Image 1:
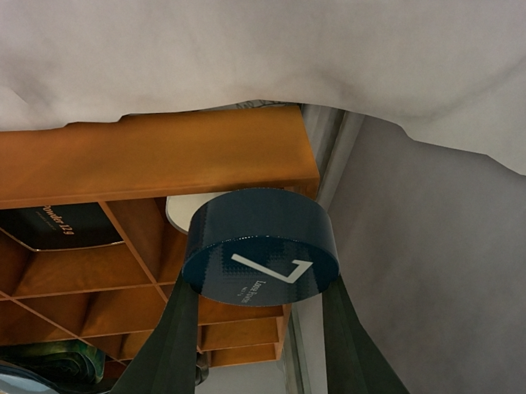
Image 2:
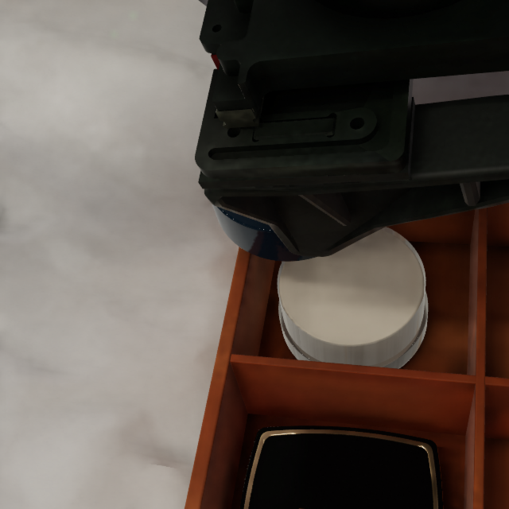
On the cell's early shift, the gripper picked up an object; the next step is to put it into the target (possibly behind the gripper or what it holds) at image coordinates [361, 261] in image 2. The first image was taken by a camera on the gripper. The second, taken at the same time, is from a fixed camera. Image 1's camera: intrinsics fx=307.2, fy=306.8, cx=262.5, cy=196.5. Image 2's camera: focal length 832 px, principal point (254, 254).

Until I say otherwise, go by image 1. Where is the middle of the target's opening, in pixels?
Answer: (218, 243)
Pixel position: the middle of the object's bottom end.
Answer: (260, 233)
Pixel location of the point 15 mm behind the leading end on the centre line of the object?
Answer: (261, 266)
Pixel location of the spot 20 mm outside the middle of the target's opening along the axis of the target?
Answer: (218, 280)
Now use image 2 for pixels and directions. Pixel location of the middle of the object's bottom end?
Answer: (293, 191)
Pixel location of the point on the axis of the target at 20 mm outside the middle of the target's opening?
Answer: (359, 228)
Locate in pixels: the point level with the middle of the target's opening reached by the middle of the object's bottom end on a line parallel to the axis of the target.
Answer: (296, 212)
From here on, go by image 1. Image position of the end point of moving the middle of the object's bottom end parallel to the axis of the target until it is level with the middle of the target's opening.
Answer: (257, 209)
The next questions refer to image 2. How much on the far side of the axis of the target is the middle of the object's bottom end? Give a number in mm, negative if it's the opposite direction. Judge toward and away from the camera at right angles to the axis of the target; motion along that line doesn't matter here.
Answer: 24.9
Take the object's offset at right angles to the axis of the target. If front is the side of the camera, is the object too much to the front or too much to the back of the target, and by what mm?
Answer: Too much to the back, 24.9 mm.
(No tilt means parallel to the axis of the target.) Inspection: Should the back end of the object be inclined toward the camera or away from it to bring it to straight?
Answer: The back end should be inclined 4.3° away from the camera.
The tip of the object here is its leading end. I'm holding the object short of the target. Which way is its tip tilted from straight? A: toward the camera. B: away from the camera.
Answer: B
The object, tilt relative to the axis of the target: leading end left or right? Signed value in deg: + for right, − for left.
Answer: 1.8
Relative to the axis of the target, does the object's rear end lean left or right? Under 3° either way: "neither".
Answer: neither
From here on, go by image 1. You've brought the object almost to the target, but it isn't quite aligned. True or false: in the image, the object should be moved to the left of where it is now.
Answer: True
